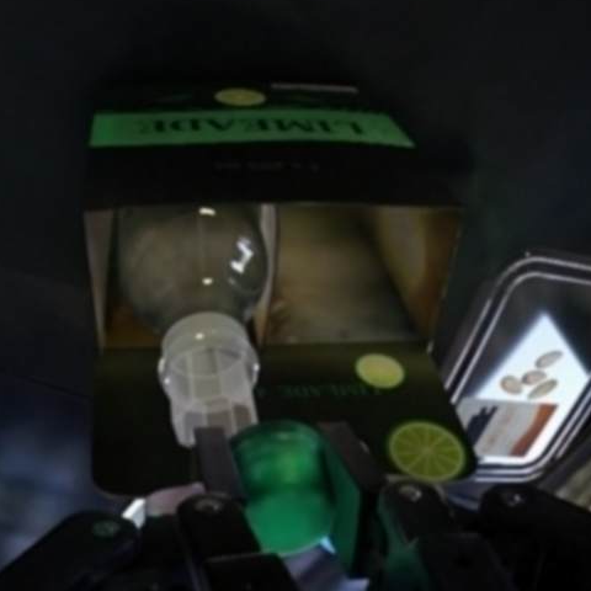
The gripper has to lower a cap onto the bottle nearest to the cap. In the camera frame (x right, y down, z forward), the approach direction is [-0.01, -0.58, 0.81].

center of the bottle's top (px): (216, 425)
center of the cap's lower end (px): (270, 456)
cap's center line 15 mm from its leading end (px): (279, 506)
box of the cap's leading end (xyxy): [218, 419, 323, 490]
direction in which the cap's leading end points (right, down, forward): [0.00, -0.57, 0.82]
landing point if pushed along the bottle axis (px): (266, 434)
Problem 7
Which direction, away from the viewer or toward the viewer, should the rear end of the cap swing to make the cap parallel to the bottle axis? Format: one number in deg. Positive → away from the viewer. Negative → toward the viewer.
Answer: 1
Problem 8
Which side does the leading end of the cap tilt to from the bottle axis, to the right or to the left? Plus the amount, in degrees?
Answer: 1° right
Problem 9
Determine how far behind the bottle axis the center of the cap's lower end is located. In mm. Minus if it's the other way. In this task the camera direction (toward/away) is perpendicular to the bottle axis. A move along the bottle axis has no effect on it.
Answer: 6.4
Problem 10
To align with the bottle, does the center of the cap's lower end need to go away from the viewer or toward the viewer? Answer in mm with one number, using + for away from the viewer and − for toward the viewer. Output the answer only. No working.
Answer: -6.4
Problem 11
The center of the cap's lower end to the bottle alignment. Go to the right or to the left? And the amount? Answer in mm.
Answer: 11.5 mm left
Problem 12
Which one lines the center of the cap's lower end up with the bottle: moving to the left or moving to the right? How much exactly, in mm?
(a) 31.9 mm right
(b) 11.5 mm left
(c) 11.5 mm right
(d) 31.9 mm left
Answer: b
